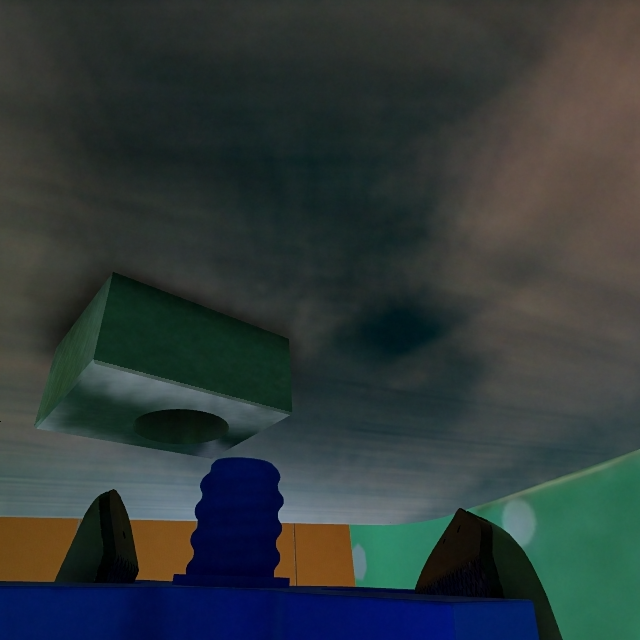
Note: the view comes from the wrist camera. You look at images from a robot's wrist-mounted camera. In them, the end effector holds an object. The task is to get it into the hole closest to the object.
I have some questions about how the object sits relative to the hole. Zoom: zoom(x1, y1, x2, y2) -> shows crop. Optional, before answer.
zoom(100, 290, 450, 640)
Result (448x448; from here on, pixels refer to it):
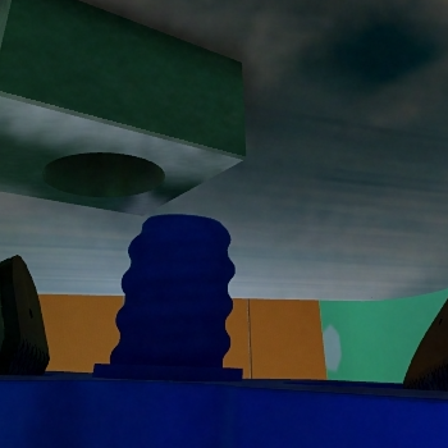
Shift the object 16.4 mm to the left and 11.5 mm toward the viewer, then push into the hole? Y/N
No. Tilt the object's tail end 5° to the right and 6° toward the viewer, pivoting on its leading end. Then make that move, and slide it straight in.
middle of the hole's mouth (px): [104, 176]
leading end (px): [186, 222]
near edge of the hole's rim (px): [102, 152]
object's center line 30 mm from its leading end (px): [168, 389]
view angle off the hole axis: 68°
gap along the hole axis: 5.4 mm
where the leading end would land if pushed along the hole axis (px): [186, 197]
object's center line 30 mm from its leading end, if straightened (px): [183, 389]
